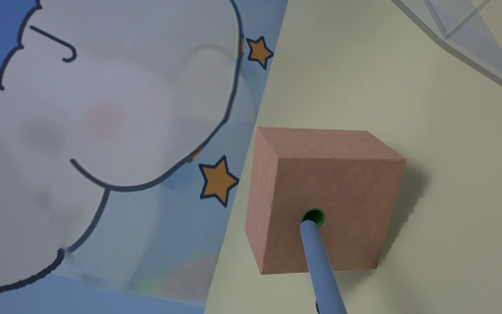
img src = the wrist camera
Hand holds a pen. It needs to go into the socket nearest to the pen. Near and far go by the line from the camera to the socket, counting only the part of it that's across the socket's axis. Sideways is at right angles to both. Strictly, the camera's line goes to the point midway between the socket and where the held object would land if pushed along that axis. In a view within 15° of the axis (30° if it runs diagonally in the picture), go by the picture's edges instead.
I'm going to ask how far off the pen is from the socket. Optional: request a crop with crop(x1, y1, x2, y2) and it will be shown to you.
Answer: crop(250, 180, 350, 280)
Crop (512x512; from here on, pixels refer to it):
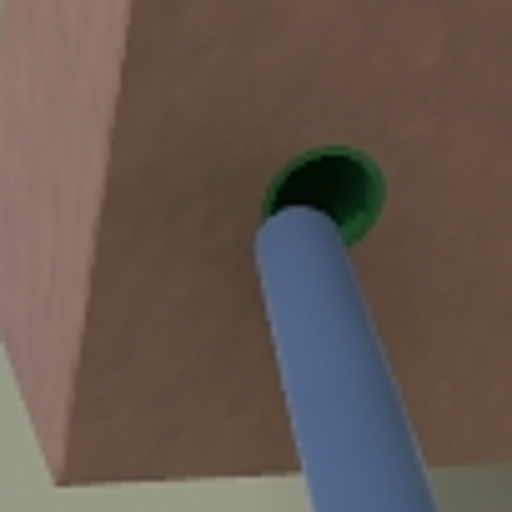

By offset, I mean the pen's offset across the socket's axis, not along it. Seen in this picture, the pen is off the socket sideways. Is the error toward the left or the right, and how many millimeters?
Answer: Toward the left, 5.0 mm

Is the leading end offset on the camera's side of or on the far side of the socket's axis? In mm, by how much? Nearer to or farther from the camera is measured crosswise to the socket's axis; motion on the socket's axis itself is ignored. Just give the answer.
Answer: 6.4 mm to the camera's side

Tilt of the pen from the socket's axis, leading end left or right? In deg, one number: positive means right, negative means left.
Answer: 9

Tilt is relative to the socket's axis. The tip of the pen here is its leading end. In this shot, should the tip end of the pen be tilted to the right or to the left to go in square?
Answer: It should be tilted to the left.

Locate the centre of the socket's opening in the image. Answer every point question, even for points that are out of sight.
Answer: (324, 202)

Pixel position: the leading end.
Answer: (294, 234)

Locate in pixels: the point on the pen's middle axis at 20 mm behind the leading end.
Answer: (325, 338)

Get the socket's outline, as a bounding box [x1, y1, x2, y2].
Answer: [271, 154, 375, 248]

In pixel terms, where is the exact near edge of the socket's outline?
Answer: (300, 164)

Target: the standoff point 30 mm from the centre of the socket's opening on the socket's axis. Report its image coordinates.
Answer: (419, 346)

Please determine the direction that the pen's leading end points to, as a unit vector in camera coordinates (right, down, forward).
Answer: [-0.04, -0.41, 0.91]

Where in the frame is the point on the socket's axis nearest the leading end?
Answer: (354, 248)

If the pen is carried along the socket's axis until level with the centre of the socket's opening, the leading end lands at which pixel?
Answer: (266, 188)

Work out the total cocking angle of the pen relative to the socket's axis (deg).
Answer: 10
